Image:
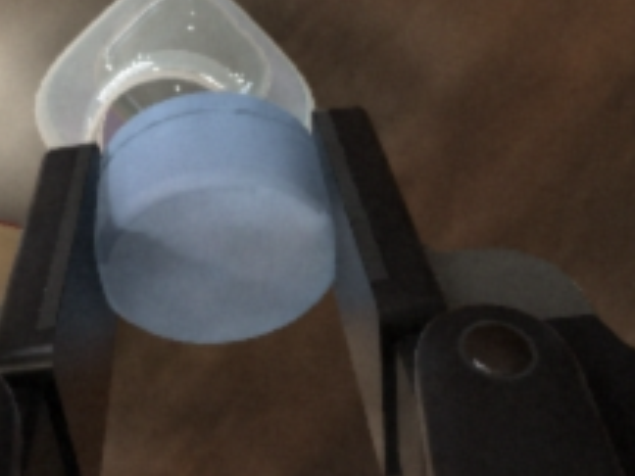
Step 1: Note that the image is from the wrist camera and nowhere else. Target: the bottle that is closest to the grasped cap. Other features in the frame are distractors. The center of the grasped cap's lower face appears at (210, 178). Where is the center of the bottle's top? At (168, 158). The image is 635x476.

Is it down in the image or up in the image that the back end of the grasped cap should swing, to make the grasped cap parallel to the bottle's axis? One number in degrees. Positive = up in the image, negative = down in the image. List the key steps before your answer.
Leading end at (210, 178)
10 mm back along its center line: (215, 234)
If it were straight, that would be at (212, 197)
The difference has a component of 40.5 px down in the image
At about 7.9 px/mm, that's 40.5 / 7.9 = 5.1 mm
Its back end leans asin(5.1 / 10) = 31° that way, so its leading end points up in the image
So: 31

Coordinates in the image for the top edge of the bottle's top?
(168, 72)

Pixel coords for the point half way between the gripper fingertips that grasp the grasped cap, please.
(212, 186)

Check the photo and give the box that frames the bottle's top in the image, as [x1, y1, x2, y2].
[84, 74, 252, 241]

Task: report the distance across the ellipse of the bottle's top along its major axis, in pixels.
171

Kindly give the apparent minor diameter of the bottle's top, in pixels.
167

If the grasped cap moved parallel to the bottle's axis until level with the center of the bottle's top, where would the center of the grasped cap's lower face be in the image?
(208, 155)
